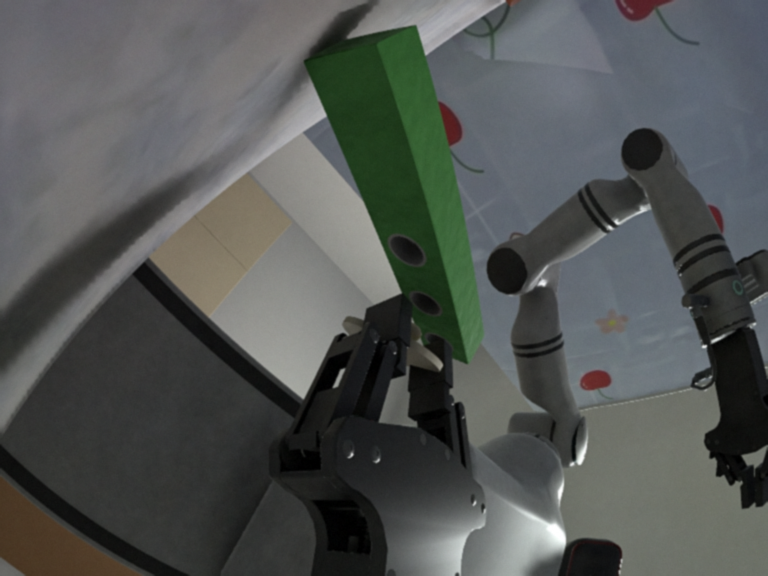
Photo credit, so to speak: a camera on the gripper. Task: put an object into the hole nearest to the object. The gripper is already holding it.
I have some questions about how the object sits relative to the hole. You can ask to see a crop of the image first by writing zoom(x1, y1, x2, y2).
zoom(360, 260, 460, 360)
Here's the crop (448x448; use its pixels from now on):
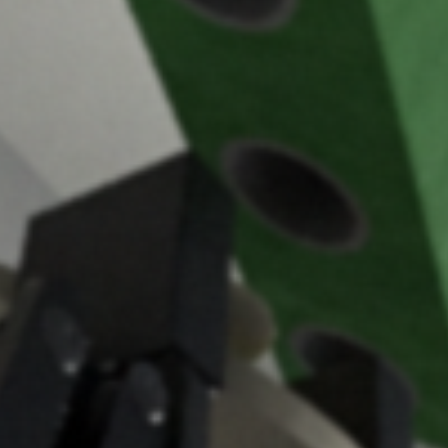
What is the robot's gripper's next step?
Tilt the object's tail end 4 degrees left and 4 degrees toward the camera, pivoting on its leading end. Then guide it straight in.
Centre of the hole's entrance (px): x=293, y=196
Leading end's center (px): x=232, y=286
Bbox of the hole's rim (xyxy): [229, 146, 358, 245]
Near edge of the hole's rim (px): x=312, y=167
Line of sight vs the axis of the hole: 63 degrees
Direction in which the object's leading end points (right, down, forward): [0.49, -0.79, 0.37]
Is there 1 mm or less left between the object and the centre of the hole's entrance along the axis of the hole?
No
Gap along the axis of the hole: 0.012 m
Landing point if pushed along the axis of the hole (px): x=292, y=195
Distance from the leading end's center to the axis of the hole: 0.000 m
